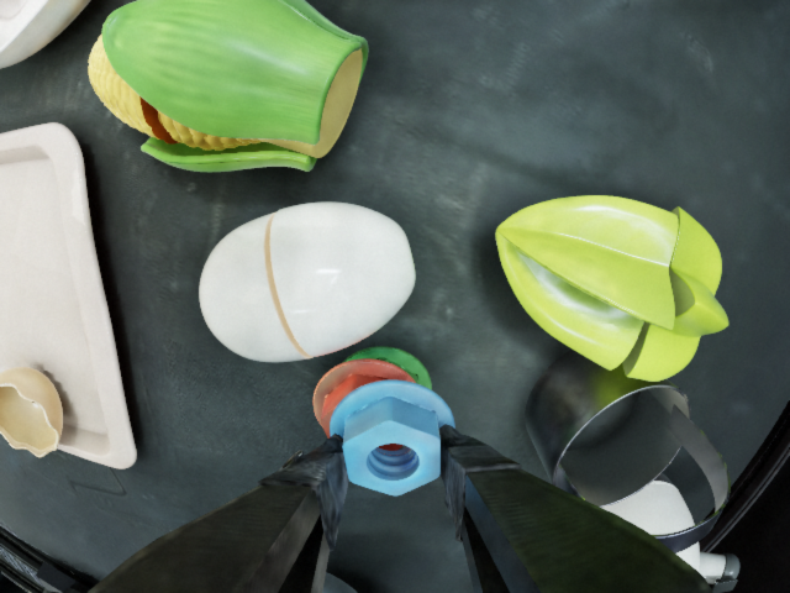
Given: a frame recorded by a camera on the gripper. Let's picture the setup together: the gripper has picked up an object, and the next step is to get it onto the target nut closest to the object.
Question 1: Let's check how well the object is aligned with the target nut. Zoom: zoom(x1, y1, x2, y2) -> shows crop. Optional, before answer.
zoom(250, 310, 500, 560)
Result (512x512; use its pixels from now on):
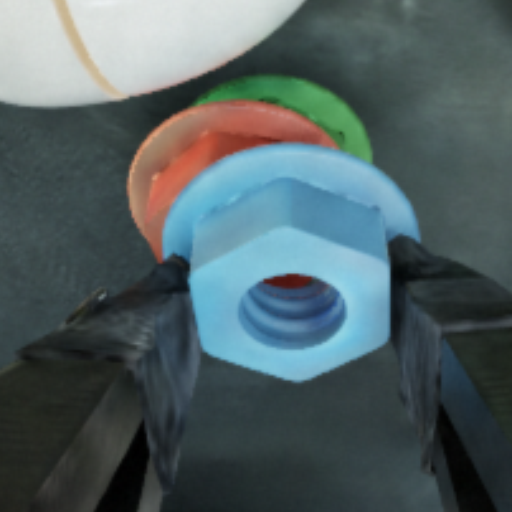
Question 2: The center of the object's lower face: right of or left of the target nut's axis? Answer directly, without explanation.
Right
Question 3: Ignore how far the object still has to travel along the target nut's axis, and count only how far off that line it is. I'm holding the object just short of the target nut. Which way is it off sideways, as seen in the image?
Right.
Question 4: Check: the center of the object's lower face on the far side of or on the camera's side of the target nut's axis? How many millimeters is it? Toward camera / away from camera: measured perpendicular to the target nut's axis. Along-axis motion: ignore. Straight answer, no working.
Camera's side, 2.9 mm
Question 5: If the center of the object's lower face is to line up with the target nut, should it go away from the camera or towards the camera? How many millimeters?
Away, 2.9 mm
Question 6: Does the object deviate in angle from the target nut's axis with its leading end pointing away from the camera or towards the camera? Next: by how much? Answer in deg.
Away, 1°
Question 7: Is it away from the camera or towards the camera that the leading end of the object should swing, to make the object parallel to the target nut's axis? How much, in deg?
Towards, 1°
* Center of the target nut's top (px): (238, 249)
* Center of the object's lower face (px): (291, 246)
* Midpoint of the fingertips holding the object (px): (292, 271)
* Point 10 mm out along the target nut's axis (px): (235, 298)
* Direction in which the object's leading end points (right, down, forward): [-0.02, -0.33, 0.94]
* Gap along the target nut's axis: 2.6 mm
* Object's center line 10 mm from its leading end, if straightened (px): (292, 297)
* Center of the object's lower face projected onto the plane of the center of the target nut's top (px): (290, 234)
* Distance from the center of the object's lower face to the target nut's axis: 7.7 mm
